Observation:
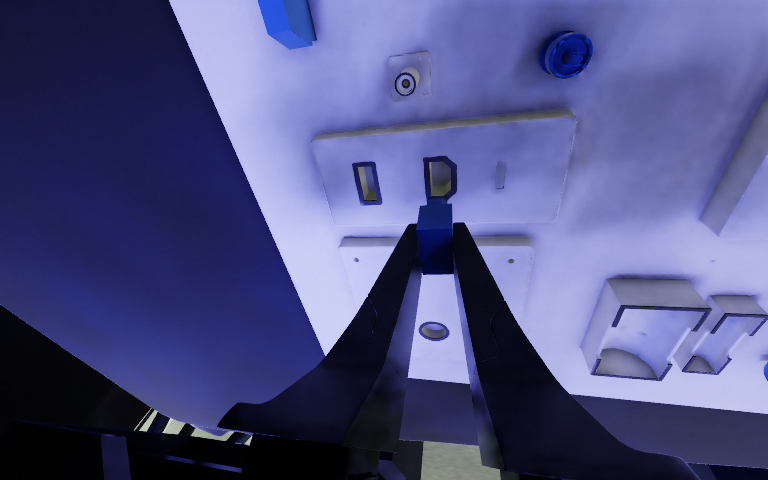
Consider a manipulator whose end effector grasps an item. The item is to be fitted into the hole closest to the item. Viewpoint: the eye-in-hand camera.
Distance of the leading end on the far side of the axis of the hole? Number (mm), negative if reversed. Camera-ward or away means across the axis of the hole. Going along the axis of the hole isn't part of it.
2.9
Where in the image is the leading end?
[438, 213]
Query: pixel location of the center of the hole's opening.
[440, 179]
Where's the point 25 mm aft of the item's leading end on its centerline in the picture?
[436, 250]
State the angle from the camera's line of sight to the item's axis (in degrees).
32 degrees
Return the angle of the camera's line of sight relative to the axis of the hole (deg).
25 degrees
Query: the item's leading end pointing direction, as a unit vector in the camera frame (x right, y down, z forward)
[0.17, -0.60, 0.78]
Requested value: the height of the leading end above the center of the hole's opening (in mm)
26.3 mm
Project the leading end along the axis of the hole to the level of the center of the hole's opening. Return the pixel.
[441, 185]
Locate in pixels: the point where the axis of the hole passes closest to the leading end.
[438, 207]
